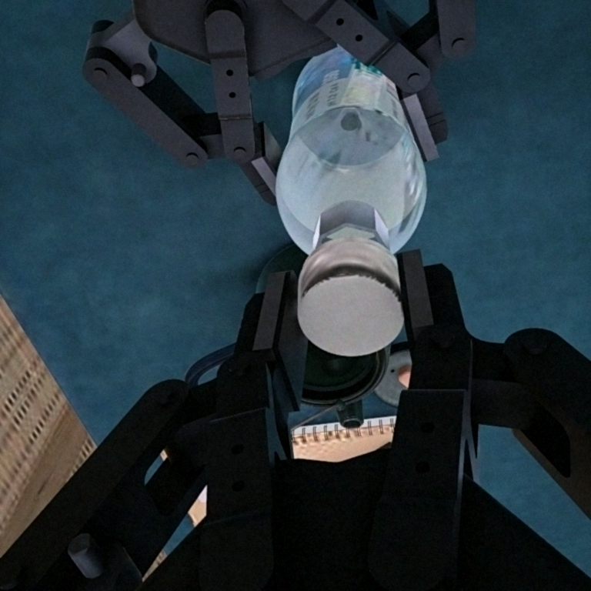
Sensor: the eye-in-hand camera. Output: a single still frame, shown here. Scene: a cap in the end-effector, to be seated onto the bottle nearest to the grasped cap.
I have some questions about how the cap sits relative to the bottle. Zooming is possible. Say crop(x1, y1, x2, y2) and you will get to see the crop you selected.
crop(270, 170, 460, 360)
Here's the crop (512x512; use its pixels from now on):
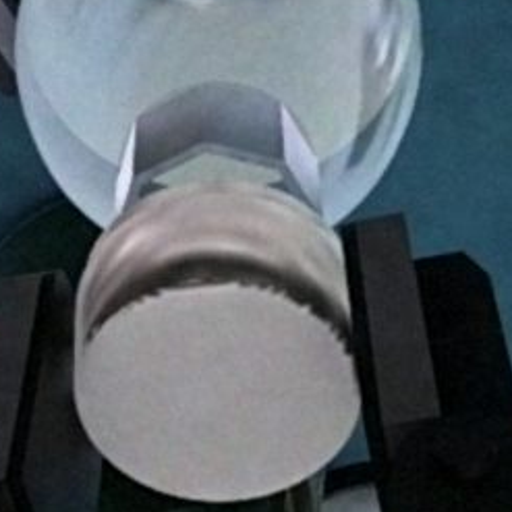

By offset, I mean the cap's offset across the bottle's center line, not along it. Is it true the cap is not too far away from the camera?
Yes

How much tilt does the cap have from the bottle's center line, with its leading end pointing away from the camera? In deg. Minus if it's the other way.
-1

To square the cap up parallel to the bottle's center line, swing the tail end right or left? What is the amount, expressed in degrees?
0°

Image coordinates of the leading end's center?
(217, 292)

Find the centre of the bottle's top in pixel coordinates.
(216, 235)

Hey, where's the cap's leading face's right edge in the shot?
(353, 291)

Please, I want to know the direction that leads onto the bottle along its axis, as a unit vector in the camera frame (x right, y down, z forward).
[0.07, -0.58, 0.81]

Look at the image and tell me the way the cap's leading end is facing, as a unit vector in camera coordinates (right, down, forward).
[0.06, -0.59, 0.80]

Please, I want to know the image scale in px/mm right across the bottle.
8.3

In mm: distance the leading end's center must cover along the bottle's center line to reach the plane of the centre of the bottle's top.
18 mm

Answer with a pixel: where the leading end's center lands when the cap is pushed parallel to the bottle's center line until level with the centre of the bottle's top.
(217, 207)

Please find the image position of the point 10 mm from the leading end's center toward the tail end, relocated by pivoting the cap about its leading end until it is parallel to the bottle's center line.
(217, 344)

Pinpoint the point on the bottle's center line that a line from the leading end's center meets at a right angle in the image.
(216, 320)
